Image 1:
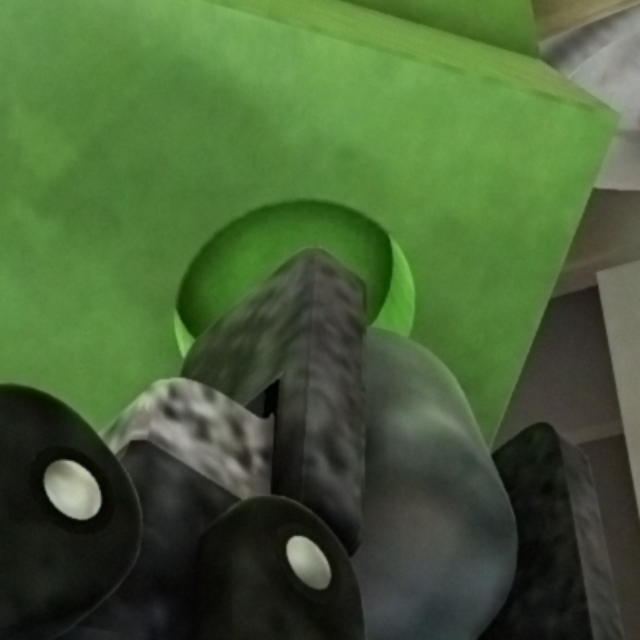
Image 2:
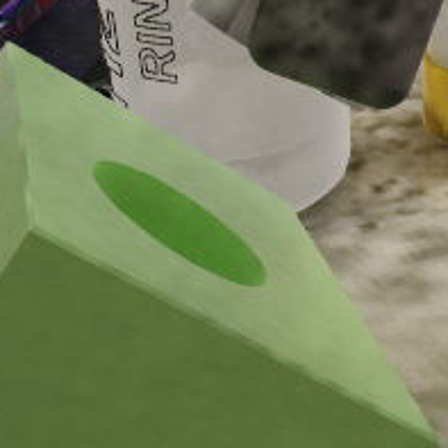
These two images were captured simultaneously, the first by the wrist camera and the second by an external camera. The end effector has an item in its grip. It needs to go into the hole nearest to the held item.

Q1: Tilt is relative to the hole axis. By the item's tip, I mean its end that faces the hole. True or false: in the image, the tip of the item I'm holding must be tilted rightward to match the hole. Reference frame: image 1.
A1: False
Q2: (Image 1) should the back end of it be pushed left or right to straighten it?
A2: right
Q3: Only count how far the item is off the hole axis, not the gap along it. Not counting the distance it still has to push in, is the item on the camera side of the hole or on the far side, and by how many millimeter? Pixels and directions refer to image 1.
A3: On the far side, 3 mm.
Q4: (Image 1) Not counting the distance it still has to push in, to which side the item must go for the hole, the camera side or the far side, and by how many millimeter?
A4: To the camera side, 3 mm.
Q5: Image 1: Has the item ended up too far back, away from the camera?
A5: Yes
